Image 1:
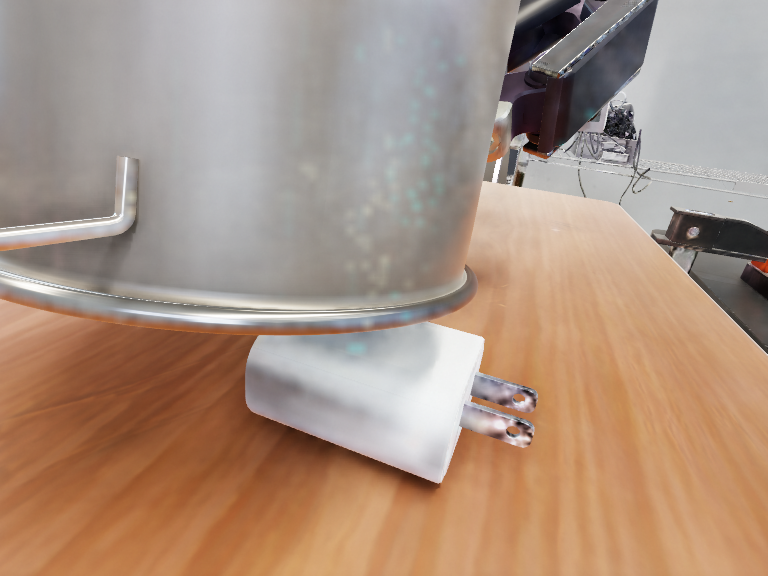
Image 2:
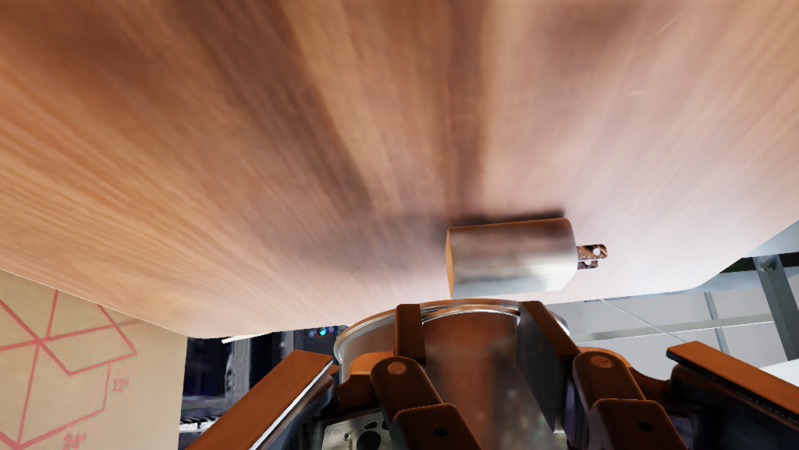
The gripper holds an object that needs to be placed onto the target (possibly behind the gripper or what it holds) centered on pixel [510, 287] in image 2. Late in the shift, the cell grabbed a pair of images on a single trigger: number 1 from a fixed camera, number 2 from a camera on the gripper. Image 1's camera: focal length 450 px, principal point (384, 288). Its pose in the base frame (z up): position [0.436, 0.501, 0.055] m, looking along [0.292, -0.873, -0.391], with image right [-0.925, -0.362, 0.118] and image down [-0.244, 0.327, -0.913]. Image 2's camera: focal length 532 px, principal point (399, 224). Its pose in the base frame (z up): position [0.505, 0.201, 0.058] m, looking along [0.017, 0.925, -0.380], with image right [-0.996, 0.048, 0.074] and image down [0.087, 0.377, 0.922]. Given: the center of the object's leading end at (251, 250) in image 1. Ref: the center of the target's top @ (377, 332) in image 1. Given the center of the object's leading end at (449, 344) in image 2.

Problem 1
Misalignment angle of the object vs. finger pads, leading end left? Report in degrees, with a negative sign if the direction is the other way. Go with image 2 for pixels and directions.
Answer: 1

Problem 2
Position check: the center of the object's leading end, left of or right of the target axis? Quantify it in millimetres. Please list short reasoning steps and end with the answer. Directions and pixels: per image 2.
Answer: Leading end at (449, 344), target at (510, 287)
Gap along the axis ≈ 18.3 mm
Pushed straight on, it lands at (445, 300)
Its miss has a component of 66.3 px left
Scale that way ≈ 2.41 px/mm
Offset = 66.3 / 2.41 = 27.5 mm
Final answer: 27.5 mm left

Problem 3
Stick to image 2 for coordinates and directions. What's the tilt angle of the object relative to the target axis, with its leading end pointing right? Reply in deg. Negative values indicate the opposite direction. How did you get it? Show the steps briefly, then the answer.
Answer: Leading end at (449, 344)
20 mm back along its center line: (454, 392)
If it were straight, that would be at (455, 394)
The difference has a component of 0.0 px right
At about 2.5 px/mm, that's 0.0 / 2.5 = 0.0 mm
Its back end leans asin(0.0 / 20) = 0° that way
Final answer: 0

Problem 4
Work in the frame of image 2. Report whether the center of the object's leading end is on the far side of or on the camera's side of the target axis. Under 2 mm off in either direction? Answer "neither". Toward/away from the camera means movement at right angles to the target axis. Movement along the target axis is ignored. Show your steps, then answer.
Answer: Image 2: leading end at (449, 344), target at (510, 287)
Image 1: leading end at (251, 250), target at (377, 332)
Let g be the gap along the axis, d the offset away from image 2's camera, and s the offset to the right in image 2
s ≈ -27.4 mm
In image 2 it looks 19.8 mm out along the axis: 0.97 g + 0.25 d + 0.02 s = 19.8
In image 1 it looks 14.0 mm out along the axis: 0.88 g - 0.47 d - 0.1 s = 14.0
Solving: g = 18.3 mm, d = 10.3 mm
Final answer: far side

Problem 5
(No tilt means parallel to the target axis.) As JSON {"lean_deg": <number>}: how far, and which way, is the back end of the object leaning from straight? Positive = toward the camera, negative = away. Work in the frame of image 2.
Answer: {"lean_deg": 9}

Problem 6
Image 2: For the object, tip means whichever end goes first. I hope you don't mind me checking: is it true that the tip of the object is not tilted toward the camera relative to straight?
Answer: Yes
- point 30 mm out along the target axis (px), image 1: (393, 209)
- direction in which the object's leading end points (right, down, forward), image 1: [-0.15, 0.96, 0.25]
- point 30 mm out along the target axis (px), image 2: (522, 363)
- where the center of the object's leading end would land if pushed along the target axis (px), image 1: (250, 325)
